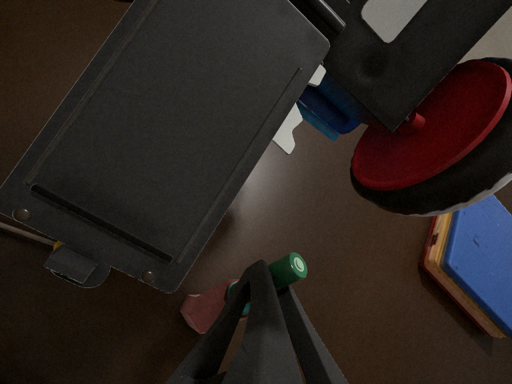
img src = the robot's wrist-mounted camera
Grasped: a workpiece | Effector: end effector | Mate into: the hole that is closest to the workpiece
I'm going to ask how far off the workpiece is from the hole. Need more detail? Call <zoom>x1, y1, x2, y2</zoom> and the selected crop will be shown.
<zoom>190, 230, 300, 340</zoom>
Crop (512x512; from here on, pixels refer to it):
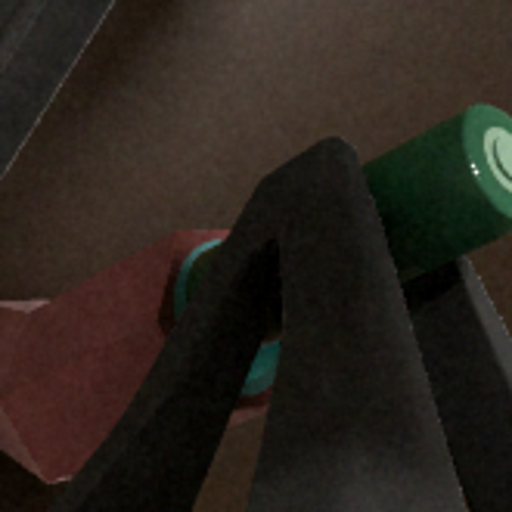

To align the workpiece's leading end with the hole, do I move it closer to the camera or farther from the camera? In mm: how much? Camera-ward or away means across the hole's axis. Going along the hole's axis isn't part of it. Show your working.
Leading end at (224, 302), hole at (234, 315)
Gap along the axis ≈ 2.1 mm
Pushed straight in, it lands at (214, 307)
Its miss has a component of 15.4 px closer to the camera
Scale that way ≈ 5.56 px/mm
Offset = 15.4 / 5.56 = 2.8 mm
=> farther, 2.8 mm

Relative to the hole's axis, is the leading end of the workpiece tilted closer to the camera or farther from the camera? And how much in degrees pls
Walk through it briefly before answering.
If it were straight, the workpiece would be seen about 43° from end-on
It's seen about 44° from end-on
Its rear end leans 44 - 43 = 1° farther from the camera, so its leading end points closer to the camera
=> closer, 1 degree

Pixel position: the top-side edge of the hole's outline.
(210, 255)

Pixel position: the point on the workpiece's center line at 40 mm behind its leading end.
(446, 191)

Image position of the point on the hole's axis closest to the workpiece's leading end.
(243, 310)
